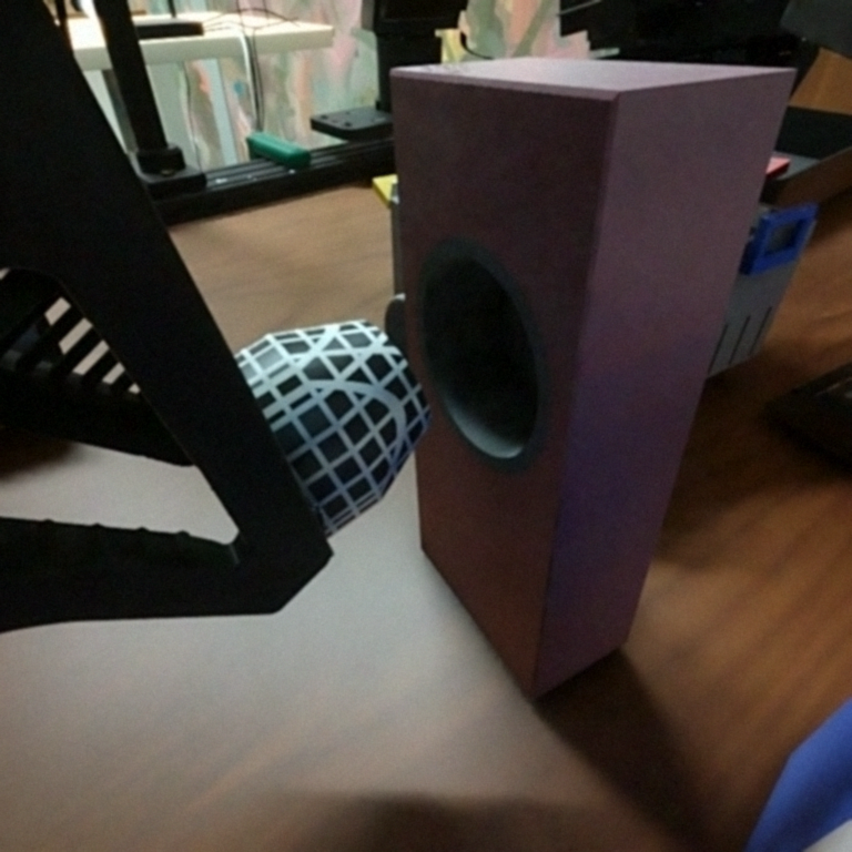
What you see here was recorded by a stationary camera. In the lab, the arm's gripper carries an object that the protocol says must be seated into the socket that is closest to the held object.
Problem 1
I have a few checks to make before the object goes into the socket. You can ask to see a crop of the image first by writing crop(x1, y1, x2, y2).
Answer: crop(150, 70, 630, 550)
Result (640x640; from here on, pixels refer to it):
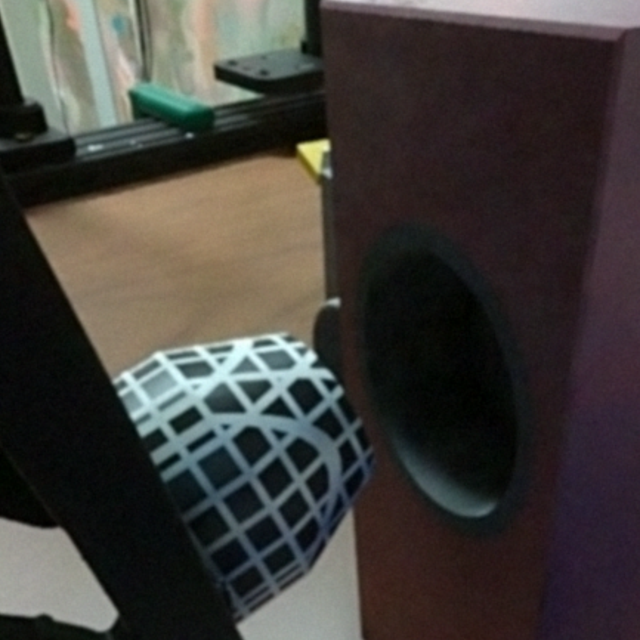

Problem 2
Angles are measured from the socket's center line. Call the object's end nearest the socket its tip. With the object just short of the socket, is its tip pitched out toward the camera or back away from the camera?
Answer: Out toward the camera

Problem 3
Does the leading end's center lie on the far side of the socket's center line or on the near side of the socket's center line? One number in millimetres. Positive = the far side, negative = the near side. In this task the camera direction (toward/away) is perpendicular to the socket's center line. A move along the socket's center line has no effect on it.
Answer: -0.8

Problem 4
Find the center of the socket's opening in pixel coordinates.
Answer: (430, 387)

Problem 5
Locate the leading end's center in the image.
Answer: (327, 404)

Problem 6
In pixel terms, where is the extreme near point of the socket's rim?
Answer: (506, 364)

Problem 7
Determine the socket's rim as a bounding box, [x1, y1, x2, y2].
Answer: [364, 247, 517, 516]

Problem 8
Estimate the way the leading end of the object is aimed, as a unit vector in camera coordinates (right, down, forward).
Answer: [0.80, -0.56, 0.22]

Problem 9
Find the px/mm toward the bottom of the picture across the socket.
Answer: 6.2

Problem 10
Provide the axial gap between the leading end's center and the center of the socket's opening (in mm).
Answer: 18.2 mm

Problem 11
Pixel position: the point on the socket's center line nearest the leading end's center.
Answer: (330, 419)

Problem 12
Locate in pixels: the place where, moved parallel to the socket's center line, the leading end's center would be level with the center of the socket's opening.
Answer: (428, 372)

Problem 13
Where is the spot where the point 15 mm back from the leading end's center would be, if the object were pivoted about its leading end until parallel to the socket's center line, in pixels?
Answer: (234, 433)
